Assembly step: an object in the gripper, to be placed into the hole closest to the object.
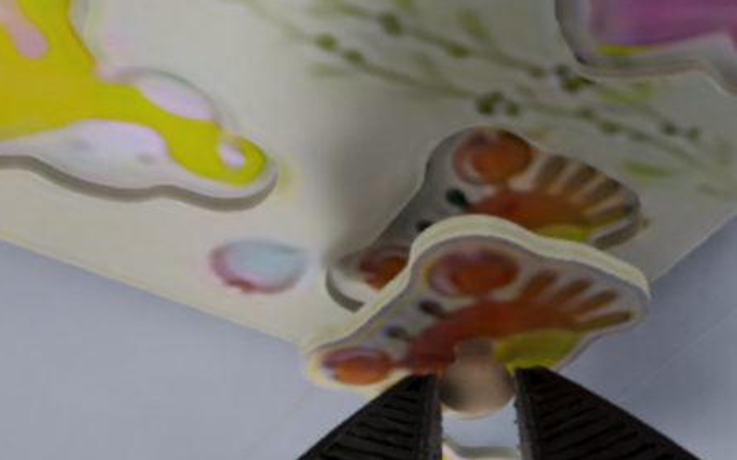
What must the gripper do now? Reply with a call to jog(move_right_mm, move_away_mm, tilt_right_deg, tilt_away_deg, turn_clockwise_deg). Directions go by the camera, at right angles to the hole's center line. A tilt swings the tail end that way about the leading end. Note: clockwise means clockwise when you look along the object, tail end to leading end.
jog(2.9, 7.3, 0, -8, 0)
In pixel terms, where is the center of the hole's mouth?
x=478, y=253
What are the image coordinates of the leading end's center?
x=465, y=323
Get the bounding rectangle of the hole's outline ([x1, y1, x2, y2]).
[327, 129, 641, 353]
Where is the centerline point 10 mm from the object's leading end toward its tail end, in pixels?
x=468, y=373
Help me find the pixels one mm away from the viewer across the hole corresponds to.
3.4
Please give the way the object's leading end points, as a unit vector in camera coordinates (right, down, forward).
[-0.05, -0.85, 0.52]
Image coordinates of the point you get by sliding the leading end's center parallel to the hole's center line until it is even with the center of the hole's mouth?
x=461, y=228
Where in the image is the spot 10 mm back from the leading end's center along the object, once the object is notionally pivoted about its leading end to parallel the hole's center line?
x=467, y=369
